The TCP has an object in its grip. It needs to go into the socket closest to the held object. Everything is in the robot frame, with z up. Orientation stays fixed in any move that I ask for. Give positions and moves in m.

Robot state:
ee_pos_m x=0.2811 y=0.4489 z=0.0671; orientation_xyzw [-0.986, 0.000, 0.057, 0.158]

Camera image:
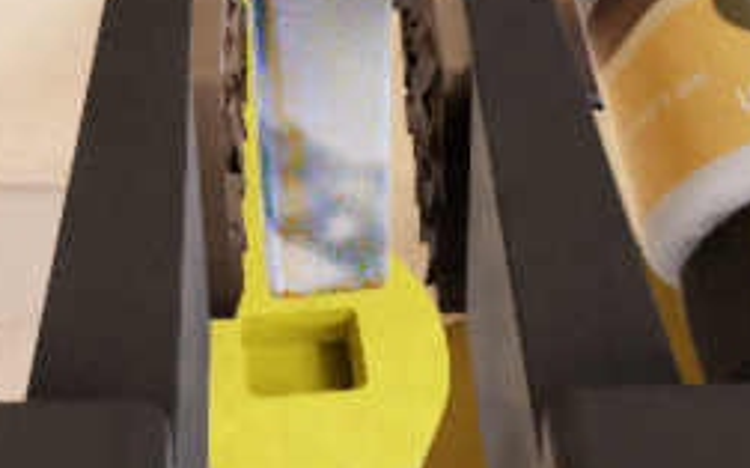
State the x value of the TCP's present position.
0.2811
